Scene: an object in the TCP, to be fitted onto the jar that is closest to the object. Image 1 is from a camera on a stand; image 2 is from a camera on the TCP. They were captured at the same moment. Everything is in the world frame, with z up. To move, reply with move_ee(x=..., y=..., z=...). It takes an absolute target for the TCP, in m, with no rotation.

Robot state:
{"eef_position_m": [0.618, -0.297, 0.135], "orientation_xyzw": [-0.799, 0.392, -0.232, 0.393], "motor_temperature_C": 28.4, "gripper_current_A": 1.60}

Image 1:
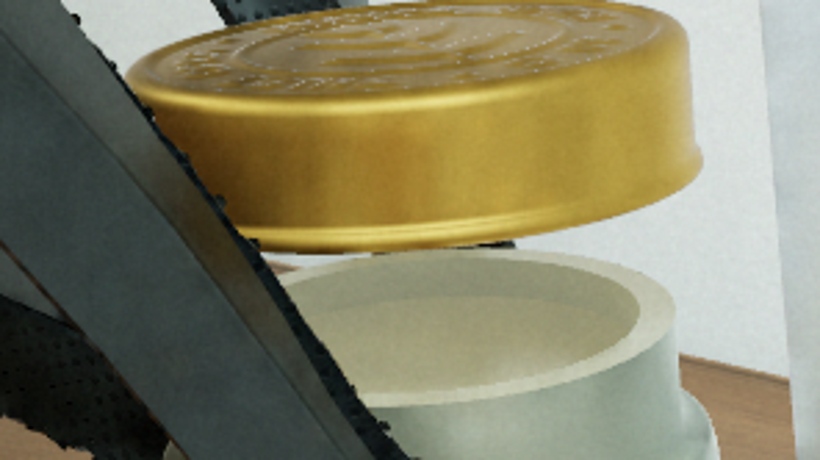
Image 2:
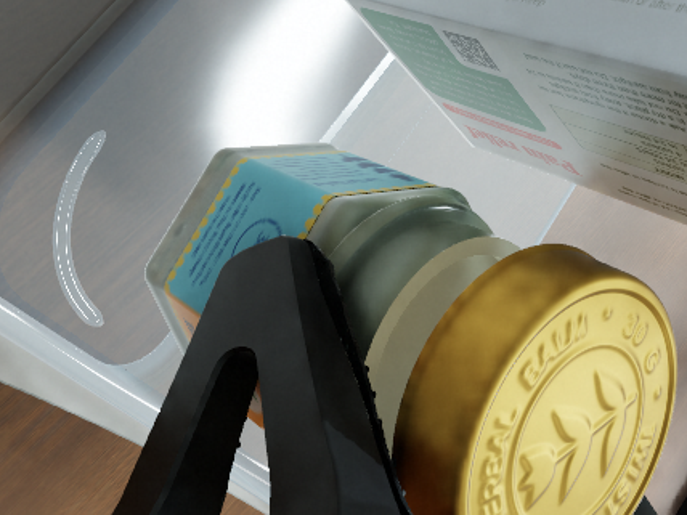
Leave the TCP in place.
move_ee(x=0.618, y=-0.297, z=0.135)

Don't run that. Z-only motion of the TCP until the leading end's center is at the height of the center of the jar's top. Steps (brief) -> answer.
Now at [0.618, -0.297, 0.135]
Move by [0.000, 0.000, -0.010]
x: 0.618 + 0.000 = 0.618
y: -0.297 + 0.000 = -0.297
z: 0.135 - 0.010 = 0.125
So: move_ee(x=0.618, y=-0.297, z=0.125)
